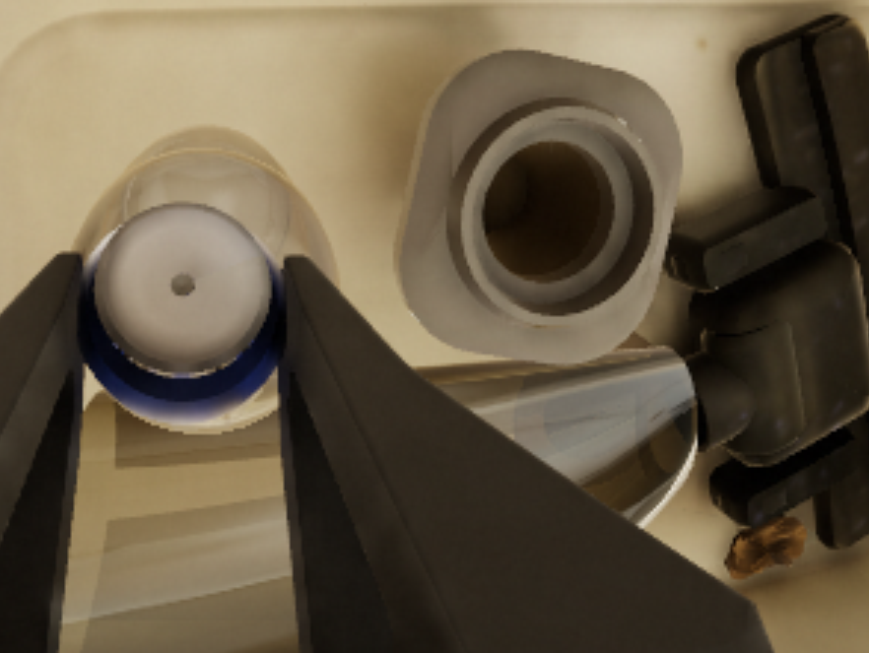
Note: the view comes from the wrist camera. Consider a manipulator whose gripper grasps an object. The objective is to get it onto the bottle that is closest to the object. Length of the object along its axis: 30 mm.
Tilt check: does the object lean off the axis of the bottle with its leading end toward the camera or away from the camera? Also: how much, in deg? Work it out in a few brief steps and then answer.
Leading end at (181, 327)
30 mm back along its center line: (182, 284)
If it were straight, that would be at (172, 401)
The difference has a component of 110.7 px toward the camera
At about 9.25 px/mm, that's 110.7 / 9.25 = 12.0 mm
Its rear end leans asin(12.0 / 30) = 24° that way, so its leading end points away from the camera
So: Away, 24°
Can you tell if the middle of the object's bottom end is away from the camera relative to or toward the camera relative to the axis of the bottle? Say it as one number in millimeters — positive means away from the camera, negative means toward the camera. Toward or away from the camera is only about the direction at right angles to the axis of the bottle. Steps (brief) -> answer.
Leading end at (181, 327), bottle at (198, 370)
Gap along the axis ≈ 15.8 mm
Pushed straight on, it lands at (185, 300)
Its miss has a component of 68.6 px toward the camera
Scale that way ≈ 6.27 px/mm
Offset = 68.6 / 6.27 = 10.9 mm
So: -10.9
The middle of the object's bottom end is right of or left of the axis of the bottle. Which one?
Left
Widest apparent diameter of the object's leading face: 197 px
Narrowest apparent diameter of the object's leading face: 190 px
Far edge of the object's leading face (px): (173, 424)
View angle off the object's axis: 8°
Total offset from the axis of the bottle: 11.3 mm
